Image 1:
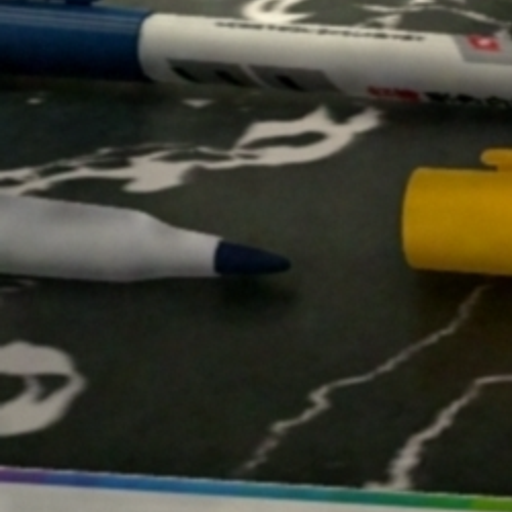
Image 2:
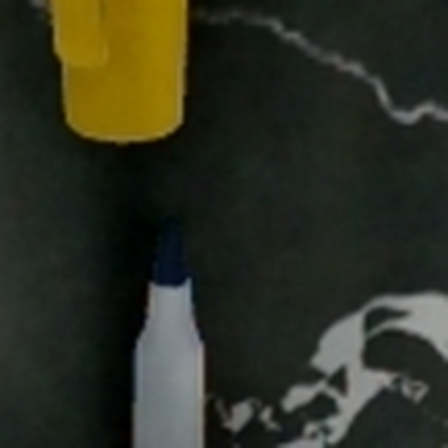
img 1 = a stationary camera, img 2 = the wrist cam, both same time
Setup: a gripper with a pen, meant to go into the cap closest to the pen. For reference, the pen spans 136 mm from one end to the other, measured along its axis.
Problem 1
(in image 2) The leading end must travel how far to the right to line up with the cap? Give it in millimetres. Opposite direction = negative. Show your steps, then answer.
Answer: Leading end at (171, 216), cap at (124, 117)
Gap along the axis ≈ 12.3 mm
Pushed straight in, it lands at (172, 99)
Its miss has a component of 48.6 px to the right
Scale that way ≈ 10.52 px/mm
Offset = 48.6 / 10.52 = 4.6 mm
So: -4.6
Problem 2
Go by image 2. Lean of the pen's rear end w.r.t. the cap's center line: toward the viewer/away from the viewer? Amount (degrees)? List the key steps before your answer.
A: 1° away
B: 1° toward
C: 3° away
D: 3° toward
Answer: Leading end at (171, 216)
20 mm back along its center line: (169, 374)
If it were straight, that would be at (170, 369)
The difference has a component of 5.6 px toward the viewer
At about 5.07 px/mm, that's 5.6 / 5.07 = 1.1 mm
Its rear end leans asin(1.1 / 20) = 3° that way, so its leading end points away from the viewer
So: D
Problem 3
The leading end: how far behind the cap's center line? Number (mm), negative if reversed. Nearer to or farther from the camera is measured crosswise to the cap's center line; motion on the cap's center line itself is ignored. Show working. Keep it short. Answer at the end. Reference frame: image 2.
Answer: Image 2: leading end at (171, 216), cap at (124, 117)
Image 1: leading end at (291, 265), cap at (415, 218)
Let g be the gap along the axis, d the offset away from image 2's camera, and s the offset to the right in image 2
s ≈ 4.6 mm
In image 2 it looks 9.8 mm out along the axis: 0.92 g - 0.39 d + 0.01 s = 9.8
In image 1 it looks 5.8 mm across the axis (down is positive): 0.9 d + 0.43 s = 5.8
Solving: g = 12.4 mm, d = 4.2 mm
So: 4.2
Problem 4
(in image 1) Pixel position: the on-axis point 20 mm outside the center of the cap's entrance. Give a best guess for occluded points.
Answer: (230, 207)
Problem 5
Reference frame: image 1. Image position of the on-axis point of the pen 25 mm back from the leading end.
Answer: (53, 239)
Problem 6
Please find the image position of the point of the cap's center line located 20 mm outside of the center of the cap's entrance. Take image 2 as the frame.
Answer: (128, 300)
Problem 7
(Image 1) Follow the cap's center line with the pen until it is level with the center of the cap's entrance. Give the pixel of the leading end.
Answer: (407, 271)
